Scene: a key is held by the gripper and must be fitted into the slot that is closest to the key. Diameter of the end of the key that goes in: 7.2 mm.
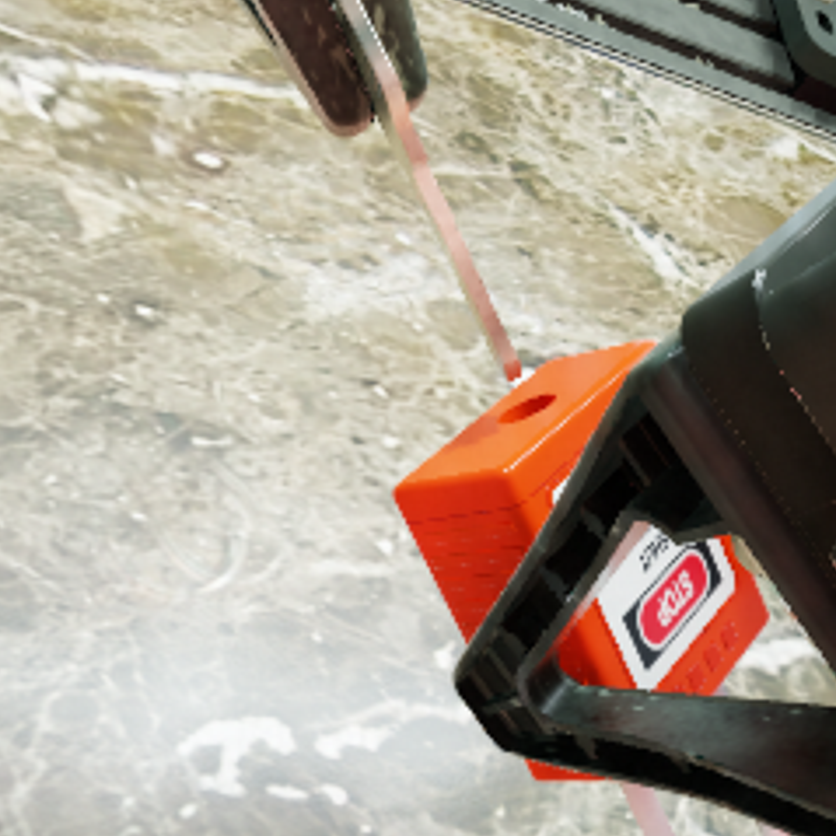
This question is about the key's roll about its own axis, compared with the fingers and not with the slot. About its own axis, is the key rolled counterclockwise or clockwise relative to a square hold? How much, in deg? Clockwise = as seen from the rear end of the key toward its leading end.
Unclear from this view: somewhere between 18° clockwise and 12° counterclockwise. A closer look or another angle would help.

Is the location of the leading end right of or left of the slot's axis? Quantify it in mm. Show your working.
Leading end at (514, 378), slot at (526, 409)
Gap along the axis ≈ 4.4 mm
Pushed straight in, it lands at (528, 408)
Its miss has a component of 2.0 px right
Scale that way ≈ 7.71 px/mm
Offset = 2.0 / 7.71 = 0.3 mm
So: Right, 0.3 mm

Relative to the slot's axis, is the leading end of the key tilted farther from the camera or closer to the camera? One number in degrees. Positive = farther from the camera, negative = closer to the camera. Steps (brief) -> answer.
If it were straight, the key would be seen about 76° from end-on
It's seen about 79° from end-on
Its rear end leans 79 - 76 = 3° farther from the camera, so its leading end points closer to the camera
So: -3

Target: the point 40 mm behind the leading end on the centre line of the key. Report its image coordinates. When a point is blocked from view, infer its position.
(376, 82)

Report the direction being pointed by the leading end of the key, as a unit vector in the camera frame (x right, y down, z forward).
[0.39, 0.87, 0.31]

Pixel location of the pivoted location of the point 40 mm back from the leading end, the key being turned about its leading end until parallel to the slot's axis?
(379, 81)
